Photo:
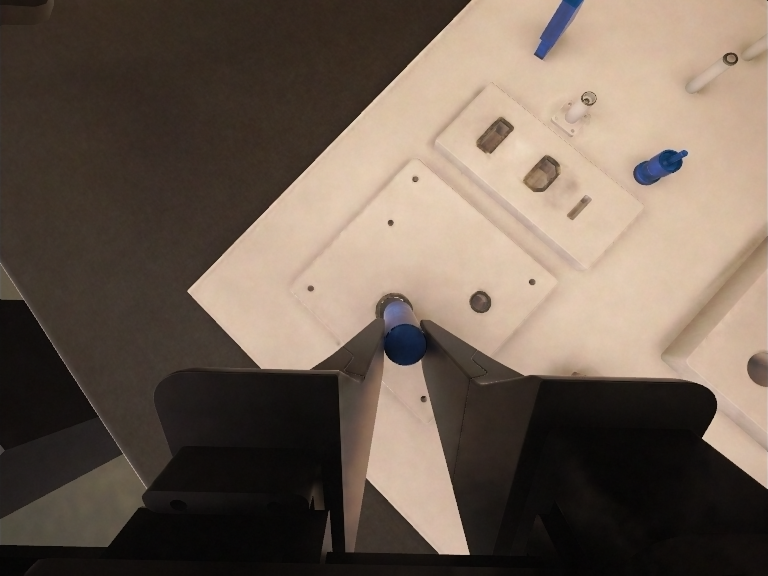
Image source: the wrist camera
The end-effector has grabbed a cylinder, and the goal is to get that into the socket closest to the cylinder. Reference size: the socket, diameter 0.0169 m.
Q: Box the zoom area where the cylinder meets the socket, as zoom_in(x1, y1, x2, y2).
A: zoom_in(320, 290, 420, 390)
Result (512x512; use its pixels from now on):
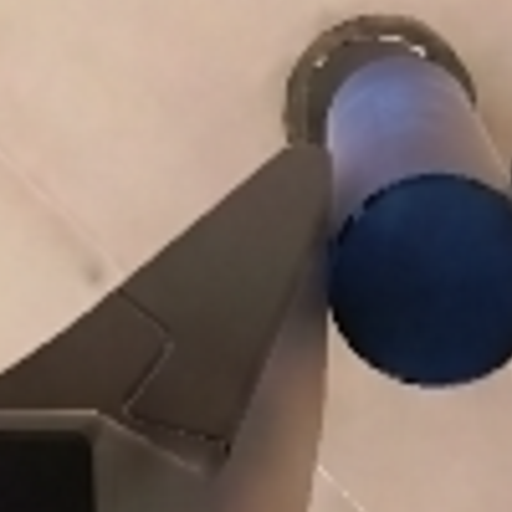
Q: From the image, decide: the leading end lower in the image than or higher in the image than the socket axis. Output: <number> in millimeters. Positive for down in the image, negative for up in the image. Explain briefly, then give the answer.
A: Leading end at [400, 127], socket at [376, 111]
Gap along the axis ≈ 5.9 mm
Pushed straight in, it lands at [400, 126]
Its miss has a component of 15.5 px down in the image
Scale that way ≈ 8.96 px/mm
Offset = 15.5 / 8.96 = 1.7 mm
Answer: 1.7
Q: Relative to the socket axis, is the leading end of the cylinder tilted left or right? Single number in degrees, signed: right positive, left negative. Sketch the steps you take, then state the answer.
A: Leading end at [400, 127]
30 mm back along its center line: [420, 208]
If it were straight, that would be at [404, 135]
The difference has a component of 15.2 px right
At about 11.75 px/mm, that's 15.2 / 11.75 = 1.3 mm
Its tail end leans asin(1.3 / 30) = 2° that way, so its leading end points left
Answer: -2
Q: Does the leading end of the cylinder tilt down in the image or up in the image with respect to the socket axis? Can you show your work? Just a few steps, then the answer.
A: Leading end at [400, 127]
30 mm back along its center line: [420, 208]
If it were straight, that would be at [404, 135]
The difference has a component of 73.0 px down in the image
At about 11.82 px/mm, that's 73.0 / 11.82 = 6.2 mm
Its tail end leans asin(6.2 / 30) = 12° that way, so its leading end points up in the image
Answer: Up
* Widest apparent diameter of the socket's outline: 154 px
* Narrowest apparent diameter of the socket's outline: 151 px
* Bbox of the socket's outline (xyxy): [300, 35, 453, 188]
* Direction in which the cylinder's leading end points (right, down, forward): [0.00, -0.13, 0.99]
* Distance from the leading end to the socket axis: 3.1 mm
